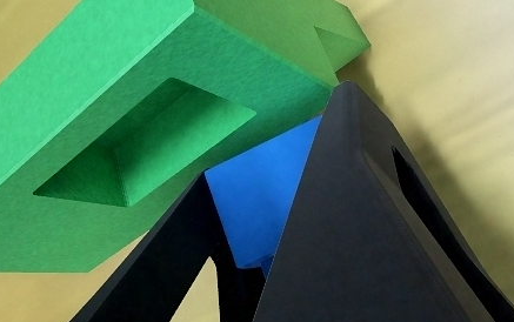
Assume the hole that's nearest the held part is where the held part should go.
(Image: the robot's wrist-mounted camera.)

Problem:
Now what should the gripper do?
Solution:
Tilt the held part's tail end 7.9° to the near side, pivoting on its leading end. Twist it 15.1° counterclockwise, as seen from its tail end. Move the held part 25.4 mm left and 7.6 mm to the near side. Then push it straight in.
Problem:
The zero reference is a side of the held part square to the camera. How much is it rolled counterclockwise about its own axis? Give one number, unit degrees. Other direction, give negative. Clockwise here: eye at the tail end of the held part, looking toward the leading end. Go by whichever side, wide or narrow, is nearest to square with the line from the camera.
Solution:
12.3
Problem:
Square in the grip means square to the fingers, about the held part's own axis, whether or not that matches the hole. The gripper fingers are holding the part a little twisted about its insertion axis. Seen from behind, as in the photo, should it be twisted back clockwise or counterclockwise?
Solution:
Counterclockwise
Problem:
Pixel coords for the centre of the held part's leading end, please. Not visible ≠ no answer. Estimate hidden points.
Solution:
[290, 145]
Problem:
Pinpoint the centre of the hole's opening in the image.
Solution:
[146, 152]
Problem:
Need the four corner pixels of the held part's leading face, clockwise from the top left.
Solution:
[202, 171], [355, 97], [370, 120], [237, 184]
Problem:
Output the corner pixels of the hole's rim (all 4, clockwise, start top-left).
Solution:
[30, 194], [170, 75], [258, 112], [129, 207]
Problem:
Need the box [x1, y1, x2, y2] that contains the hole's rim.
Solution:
[30, 75, 258, 207]
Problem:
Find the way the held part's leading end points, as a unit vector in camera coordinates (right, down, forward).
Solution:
[-0.37, -0.89, 0.26]
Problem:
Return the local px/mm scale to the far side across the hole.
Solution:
3.1
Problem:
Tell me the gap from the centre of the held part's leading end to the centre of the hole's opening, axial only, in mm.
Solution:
3.0
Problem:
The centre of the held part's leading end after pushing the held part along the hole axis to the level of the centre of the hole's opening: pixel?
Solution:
[286, 132]
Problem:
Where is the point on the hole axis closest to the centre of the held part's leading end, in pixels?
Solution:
[150, 167]
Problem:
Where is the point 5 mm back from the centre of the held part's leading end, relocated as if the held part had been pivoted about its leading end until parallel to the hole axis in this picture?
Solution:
[299, 166]
